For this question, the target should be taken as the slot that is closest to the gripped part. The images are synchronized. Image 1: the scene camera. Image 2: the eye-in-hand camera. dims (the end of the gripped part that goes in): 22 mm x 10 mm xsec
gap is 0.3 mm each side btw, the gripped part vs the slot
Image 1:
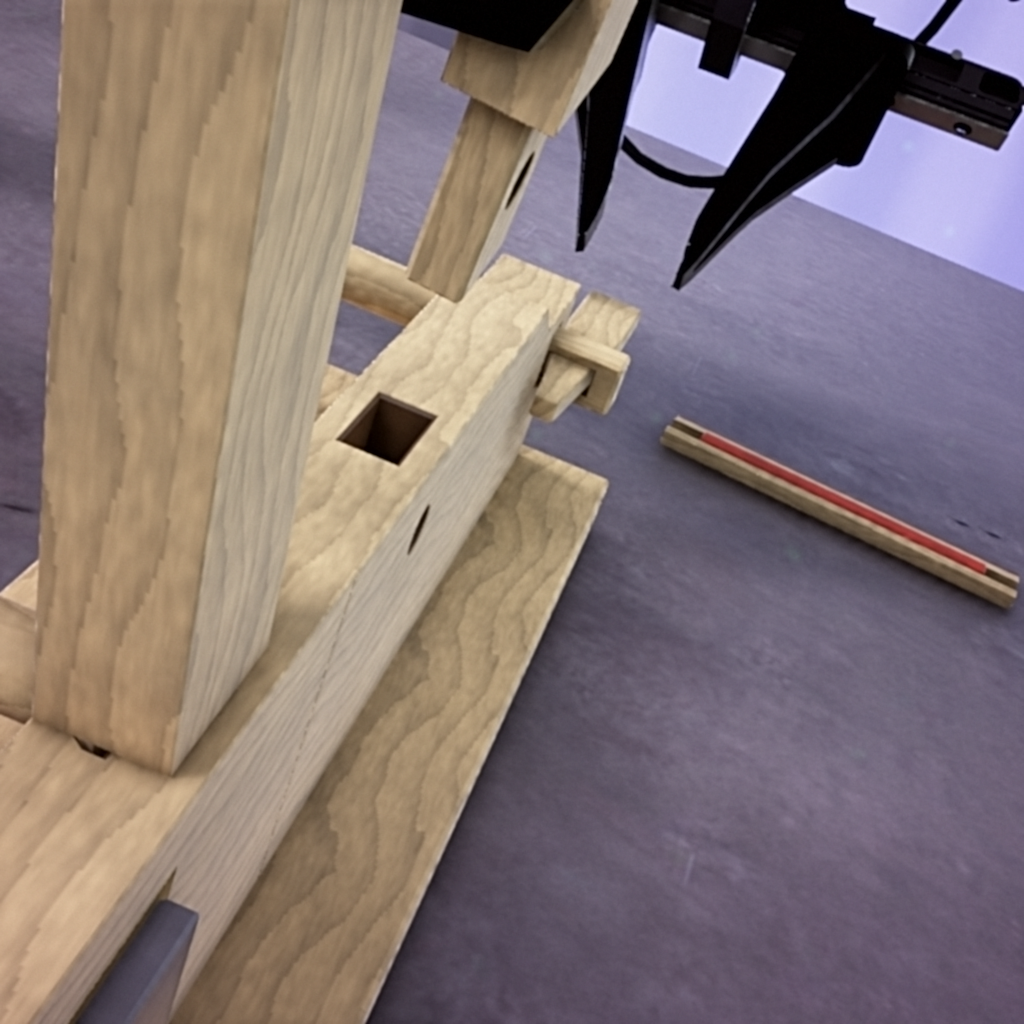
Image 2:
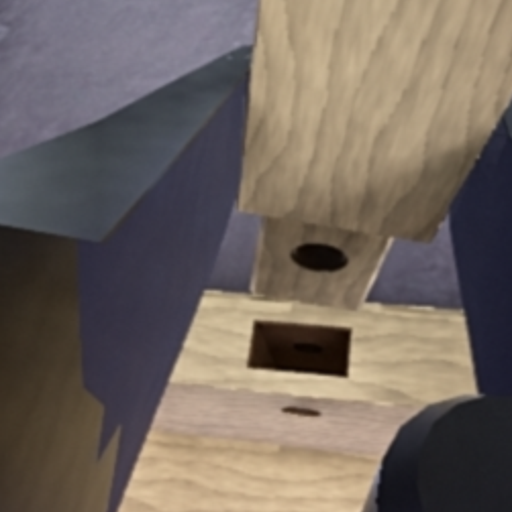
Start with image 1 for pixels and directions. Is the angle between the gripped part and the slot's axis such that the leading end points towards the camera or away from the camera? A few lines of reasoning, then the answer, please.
If it were straight, the gripped part would be seen about 70° from end-on
It's seen about 56° from end-on
Its upper end leans 70 - 56 = 14° towards the camera, so its leading end points away from the camera
=> Away

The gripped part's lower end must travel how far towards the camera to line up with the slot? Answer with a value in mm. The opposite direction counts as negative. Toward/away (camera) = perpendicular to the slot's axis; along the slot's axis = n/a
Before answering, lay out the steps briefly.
Image 1: leading end at [453, 262], slot at [388, 427]
Image 2: leading end at [307, 281], slot at [299, 347]
Let g be the gap along the axis, d the offset away from image 1's camera, and s the offset to the right in image 1
s ≈ 1.8 mm
In image 1 it looks 28.7 mm out along the axis: 0.89 g + 0.45 d = 28.7
In image 2 it looks 5.4 mm across the axis (right is positive): -0.97 d + 0.23 s = 5.4
Solving: g = 34.8 mm, d = -5.1 mm
=> -5.1

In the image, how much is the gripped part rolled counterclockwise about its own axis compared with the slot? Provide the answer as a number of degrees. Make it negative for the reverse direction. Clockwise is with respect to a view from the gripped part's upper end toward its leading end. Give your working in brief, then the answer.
Across its leading end, its midline runs from [425, 248] to [480, 276]
Matched to the slot, that would run from [425, 248] to [480, 276]
So it's rolled about 0°
=> 0

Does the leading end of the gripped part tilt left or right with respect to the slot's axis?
Left

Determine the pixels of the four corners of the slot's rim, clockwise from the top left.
[380, 392], [436, 415], [398, 464], [337, 439]

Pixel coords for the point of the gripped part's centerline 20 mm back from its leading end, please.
[493, 161]

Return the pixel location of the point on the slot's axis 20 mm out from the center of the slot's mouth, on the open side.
[420, 327]

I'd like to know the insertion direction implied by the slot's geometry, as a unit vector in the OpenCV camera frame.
[-0.31, 0.82, 0.47]

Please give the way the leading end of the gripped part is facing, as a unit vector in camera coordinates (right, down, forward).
[-0.34, 0.68, 0.66]

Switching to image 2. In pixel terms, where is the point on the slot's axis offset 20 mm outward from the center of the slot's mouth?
[290, 318]

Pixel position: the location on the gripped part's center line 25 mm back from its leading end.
[327, 216]

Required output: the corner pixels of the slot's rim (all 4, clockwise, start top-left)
[254, 320], [350, 328], [346, 376], [248, 366]

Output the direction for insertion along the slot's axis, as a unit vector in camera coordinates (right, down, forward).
[0.13, 0.55, 0.82]

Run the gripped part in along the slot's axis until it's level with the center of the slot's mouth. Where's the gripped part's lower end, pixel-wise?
[320, 338]

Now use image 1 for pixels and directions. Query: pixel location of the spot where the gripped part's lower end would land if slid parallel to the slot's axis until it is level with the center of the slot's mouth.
[394, 442]

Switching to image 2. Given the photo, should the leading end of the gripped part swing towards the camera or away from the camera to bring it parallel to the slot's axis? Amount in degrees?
1° away

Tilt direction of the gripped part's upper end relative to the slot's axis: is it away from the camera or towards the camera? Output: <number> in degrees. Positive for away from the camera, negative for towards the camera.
1

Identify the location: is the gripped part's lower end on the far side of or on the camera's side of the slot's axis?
Far side

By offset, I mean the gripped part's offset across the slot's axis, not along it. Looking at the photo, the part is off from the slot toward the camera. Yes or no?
No
